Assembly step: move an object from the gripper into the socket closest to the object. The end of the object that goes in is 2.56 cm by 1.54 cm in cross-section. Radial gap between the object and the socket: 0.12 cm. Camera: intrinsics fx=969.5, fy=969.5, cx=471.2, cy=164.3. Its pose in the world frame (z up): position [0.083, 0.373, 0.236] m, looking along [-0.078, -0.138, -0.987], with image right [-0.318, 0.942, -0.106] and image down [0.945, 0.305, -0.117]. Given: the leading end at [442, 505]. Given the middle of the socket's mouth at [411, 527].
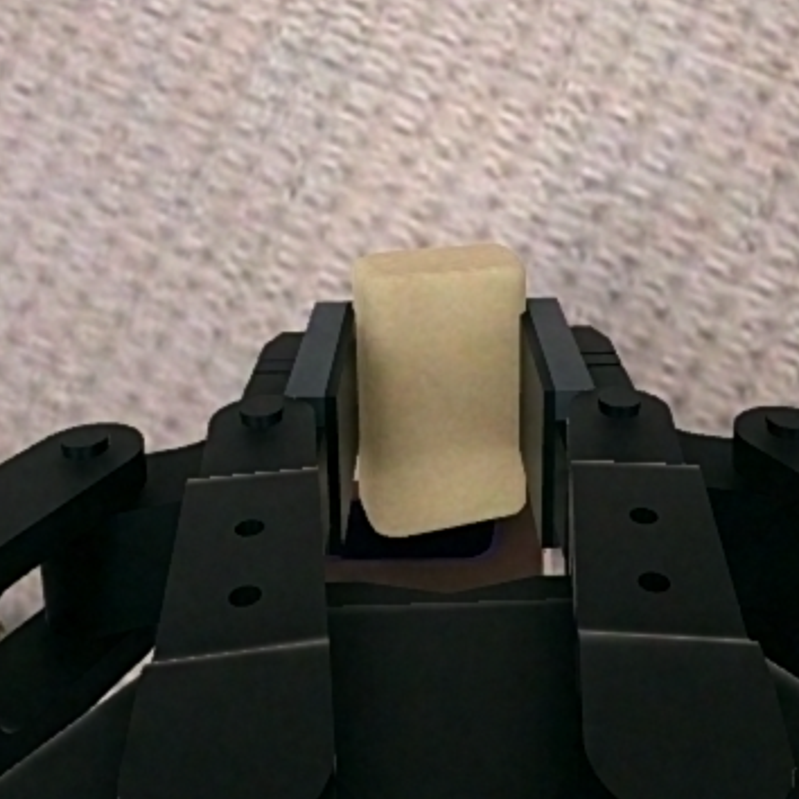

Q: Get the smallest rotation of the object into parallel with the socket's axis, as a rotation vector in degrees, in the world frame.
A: [1, 0, 3]
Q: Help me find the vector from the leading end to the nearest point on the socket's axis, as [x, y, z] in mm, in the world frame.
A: [1.0, -6.1, -3.5]
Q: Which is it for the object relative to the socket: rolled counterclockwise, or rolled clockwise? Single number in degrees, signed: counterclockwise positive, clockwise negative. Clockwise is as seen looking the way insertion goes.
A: 23
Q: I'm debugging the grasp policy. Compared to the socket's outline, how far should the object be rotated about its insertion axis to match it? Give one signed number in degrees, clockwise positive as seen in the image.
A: 23°
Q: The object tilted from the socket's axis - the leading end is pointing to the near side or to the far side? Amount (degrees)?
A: Far side, 1°
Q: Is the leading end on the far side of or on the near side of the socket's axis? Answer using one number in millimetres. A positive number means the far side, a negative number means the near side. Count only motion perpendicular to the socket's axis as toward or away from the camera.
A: -5
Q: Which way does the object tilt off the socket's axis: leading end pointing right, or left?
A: Left
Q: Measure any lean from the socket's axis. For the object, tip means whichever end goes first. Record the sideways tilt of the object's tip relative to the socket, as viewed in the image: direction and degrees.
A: Left, 3°
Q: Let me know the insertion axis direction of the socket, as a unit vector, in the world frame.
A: [0.89, 0.33, -0.31]
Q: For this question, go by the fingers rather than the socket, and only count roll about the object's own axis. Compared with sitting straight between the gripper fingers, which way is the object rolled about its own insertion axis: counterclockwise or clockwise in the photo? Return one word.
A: counterclockwise
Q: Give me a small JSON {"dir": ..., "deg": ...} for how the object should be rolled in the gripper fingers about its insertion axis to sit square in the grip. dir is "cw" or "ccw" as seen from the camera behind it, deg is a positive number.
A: {"dir": "cw", "deg": 15}
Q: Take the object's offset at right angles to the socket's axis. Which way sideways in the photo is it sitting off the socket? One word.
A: right
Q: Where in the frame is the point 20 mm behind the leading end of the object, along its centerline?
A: [441, 390]
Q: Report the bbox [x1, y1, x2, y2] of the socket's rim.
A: [323, 498, 495, 558]
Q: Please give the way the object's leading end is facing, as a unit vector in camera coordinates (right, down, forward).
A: [0.00, 0.98, 0.22]
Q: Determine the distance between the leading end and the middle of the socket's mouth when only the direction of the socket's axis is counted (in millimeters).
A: 6 mm
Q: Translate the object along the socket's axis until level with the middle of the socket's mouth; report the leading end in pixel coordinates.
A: [444, 539]
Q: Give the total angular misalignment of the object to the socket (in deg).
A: 4°
